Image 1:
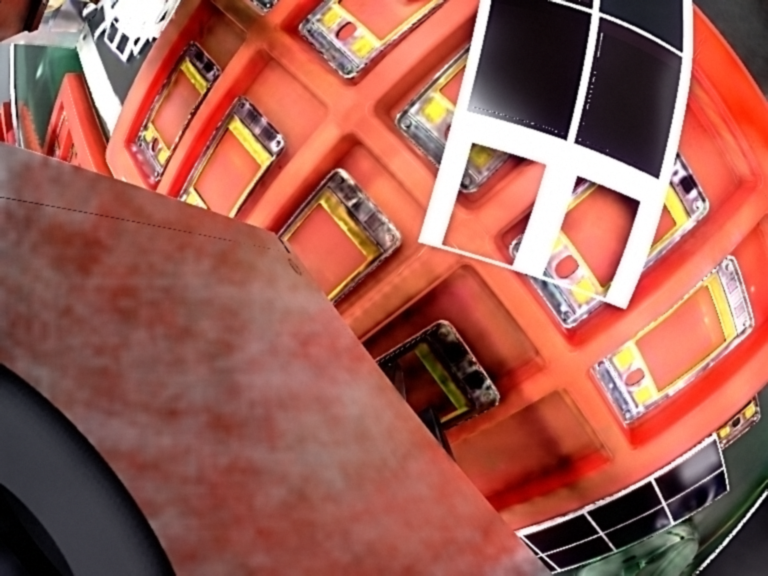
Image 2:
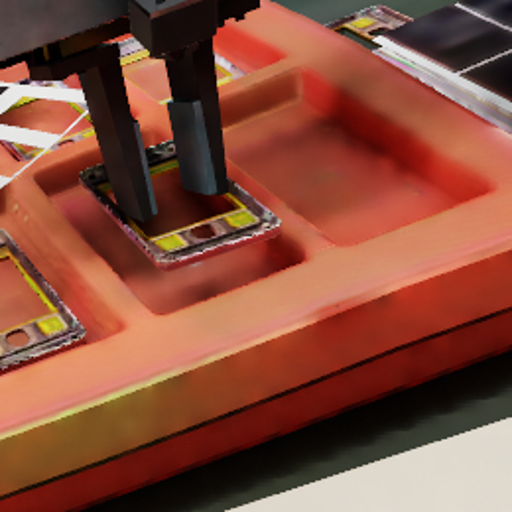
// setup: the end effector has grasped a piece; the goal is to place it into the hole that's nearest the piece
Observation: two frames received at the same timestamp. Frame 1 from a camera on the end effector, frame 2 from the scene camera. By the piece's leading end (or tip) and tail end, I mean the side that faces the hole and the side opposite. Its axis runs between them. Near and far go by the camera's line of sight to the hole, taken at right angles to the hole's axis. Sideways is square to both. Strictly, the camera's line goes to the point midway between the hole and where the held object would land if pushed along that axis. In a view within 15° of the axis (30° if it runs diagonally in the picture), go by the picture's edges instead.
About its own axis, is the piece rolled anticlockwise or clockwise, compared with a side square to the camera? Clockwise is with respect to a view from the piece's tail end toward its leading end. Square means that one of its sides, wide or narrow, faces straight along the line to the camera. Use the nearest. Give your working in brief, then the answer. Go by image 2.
Across its leading end, its midline runs from [115, 224] to [229, 186]
Square to the camera, that would run from [111, 214] to [235, 196]
So it's rolled about 21° anticlockwise
Final answer: anticlockwise
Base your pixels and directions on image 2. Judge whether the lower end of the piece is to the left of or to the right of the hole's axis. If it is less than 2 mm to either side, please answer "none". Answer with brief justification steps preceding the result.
Leading end at [172, 205], hole at [155, 211]
Gap along the axis ≈ 6.0 mm
Pushed straight in, it lands at [172, 217]
Its miss has a component of 16.7 px to the right
Scale that way ≈ 2.49 px/mm
Offset = 16.7 / 2.49 = 6.7 mm
Final answer: right
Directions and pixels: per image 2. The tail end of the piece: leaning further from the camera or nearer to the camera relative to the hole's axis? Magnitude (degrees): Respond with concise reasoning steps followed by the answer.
If it were straight, the piece would be seen about 56° from end-on
It's seen about 61° from end-on
Its tail end leans 61 - 56 = 5° further from the camera, so its leading end points nearer to the camera
Final answer: 5° further
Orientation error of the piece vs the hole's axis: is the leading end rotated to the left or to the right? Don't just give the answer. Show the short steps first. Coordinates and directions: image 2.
Leading end at [172, 205]
10 mm back along its center line: [170, 184]
If it were straight, that would be at [171, 185]
The difference has a component of 1.1 px to the left
At about 2.58 px/mm, that's 1.1 / 2.58 = 0.4 mm
Its tail end leans asin(0.4 / 10) = 2° that way, so its leading end points to the right
Final answer: right
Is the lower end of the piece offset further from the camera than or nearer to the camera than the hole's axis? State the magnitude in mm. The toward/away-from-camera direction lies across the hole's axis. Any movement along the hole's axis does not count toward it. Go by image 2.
6.3 mm nearer
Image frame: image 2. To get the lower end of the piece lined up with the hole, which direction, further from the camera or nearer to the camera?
further
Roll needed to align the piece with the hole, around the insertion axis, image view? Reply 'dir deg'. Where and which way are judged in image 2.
ccw 5
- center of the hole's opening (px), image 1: [405, 384]
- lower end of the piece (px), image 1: [393, 403]
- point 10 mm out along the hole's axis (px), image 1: [399, 395]
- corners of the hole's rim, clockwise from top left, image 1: [294, 391], [464, 255], [551, 365], [364, 464]
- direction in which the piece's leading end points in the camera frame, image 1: [0.26, -0.22, 0.94]
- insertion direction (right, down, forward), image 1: [0.32, -0.28, 0.91]
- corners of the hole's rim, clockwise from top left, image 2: [27, 174], [152, 127], [314, 256], [159, 314]
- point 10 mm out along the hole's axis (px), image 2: [154, 191]
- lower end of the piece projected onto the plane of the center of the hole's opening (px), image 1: [397, 396]
